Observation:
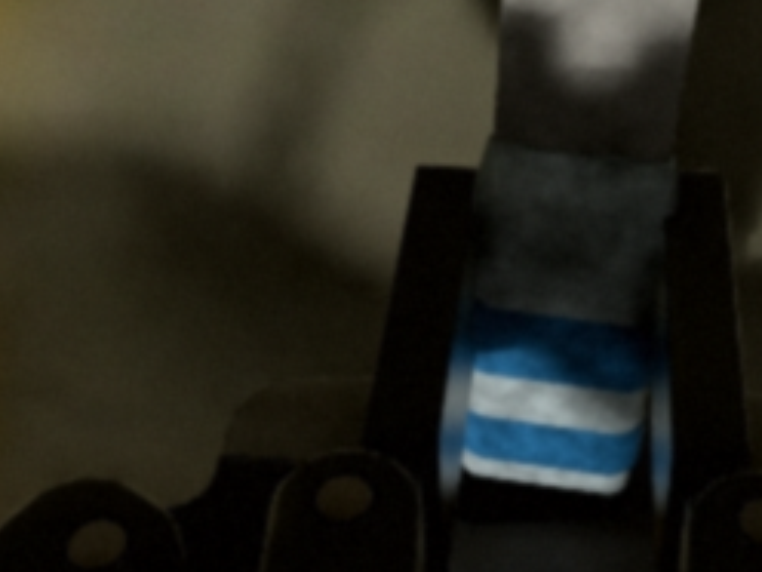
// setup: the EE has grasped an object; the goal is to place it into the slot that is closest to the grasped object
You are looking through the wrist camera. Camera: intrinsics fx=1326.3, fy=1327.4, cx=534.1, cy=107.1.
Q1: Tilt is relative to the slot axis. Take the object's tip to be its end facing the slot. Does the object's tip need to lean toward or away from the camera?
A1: It needs to lean toward the camera.
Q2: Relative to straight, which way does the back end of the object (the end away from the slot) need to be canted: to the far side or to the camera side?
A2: Far side
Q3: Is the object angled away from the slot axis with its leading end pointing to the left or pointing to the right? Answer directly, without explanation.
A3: left
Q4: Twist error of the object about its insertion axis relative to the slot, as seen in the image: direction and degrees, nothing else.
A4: clockwise 5°
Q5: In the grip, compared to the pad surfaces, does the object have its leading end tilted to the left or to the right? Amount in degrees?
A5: left, 3 deg
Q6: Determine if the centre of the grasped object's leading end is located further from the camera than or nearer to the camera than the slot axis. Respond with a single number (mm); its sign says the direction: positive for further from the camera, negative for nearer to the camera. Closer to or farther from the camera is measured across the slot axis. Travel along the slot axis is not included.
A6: -0.5
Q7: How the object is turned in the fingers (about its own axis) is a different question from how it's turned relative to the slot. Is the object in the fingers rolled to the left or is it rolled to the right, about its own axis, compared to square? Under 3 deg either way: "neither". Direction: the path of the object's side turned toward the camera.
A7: left
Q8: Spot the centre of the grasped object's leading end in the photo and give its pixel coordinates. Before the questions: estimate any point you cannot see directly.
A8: [543, 472]
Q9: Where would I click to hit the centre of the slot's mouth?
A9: [543, 492]
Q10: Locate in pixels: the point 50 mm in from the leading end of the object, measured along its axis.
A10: [578, 172]
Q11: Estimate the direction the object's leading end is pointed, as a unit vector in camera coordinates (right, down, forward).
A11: [-0.07, 0.78, 0.62]
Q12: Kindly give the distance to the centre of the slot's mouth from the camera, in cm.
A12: 17.6 cm
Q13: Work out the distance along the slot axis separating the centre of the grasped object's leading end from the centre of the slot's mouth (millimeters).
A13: 4.4 mm
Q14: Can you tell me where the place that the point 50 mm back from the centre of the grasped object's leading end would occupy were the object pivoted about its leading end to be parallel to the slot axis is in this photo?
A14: [494, 166]
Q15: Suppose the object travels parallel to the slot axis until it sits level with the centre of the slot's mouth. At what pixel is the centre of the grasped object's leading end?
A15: [547, 494]
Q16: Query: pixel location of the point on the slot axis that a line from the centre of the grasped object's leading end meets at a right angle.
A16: [539, 470]
